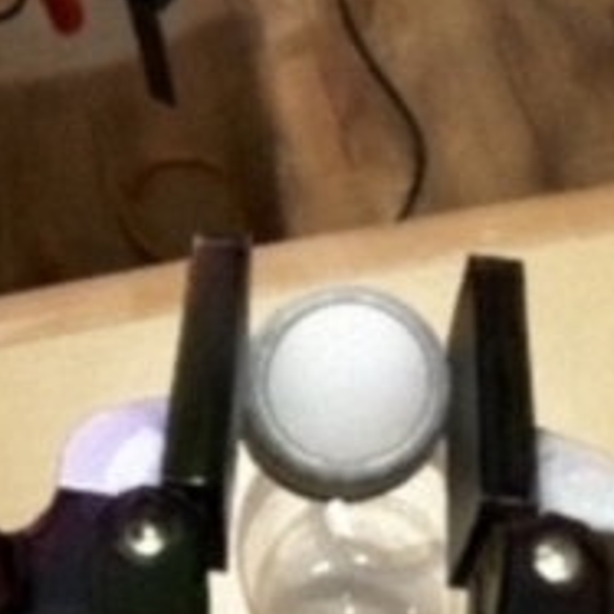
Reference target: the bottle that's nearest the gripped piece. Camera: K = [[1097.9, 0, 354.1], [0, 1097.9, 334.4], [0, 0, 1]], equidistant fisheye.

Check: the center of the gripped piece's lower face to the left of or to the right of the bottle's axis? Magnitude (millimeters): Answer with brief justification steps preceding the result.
Bottom at (342, 396), bottle at (394, 492)
Gap along the axis ≈ 52.1 mm
Pushed straight on, it lands at (332, 483)
Its miss has a component of 62.8 px to the left
Scale that way ≈ 5.49 px/mm
Offset = 62.8 / 5.49 = 11.4 mm
=> left, 11.4 mm
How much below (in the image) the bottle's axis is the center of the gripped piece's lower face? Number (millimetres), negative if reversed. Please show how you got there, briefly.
Bottom at (342, 396), bottle at (394, 492)
Gap along the axis ≈ 52.1 mm
Pushed straight on, it lands at (332, 483)
Its miss has a component of 8.8 px toward the top of the picture
Scale that way ≈ 5.34 px/mm
Offset = 8.8 / 5.34 = 1.6 mm
=> -1.6
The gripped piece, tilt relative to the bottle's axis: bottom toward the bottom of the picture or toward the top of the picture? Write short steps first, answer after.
Bottom at (342, 396)
10 mm back along its center line: (347, 384)
If it were straight, that would be at (345, 373)
The difference has a component of 10.8 px toward the bottom of the picture
At about 7.41 px/mm, that's 10.8 / 7.41 = 1.5 mm
Its back end leans asin(1.5 / 10) = 9° that way, so its bottom points toward the top of the picture
=> up
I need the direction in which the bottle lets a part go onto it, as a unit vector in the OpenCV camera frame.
[-0.05, 0.36, 0.93]
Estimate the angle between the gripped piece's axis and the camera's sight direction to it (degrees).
10°
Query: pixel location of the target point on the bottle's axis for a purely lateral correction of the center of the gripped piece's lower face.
(426, 409)
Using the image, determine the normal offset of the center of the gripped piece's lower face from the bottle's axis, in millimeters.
11.6 mm
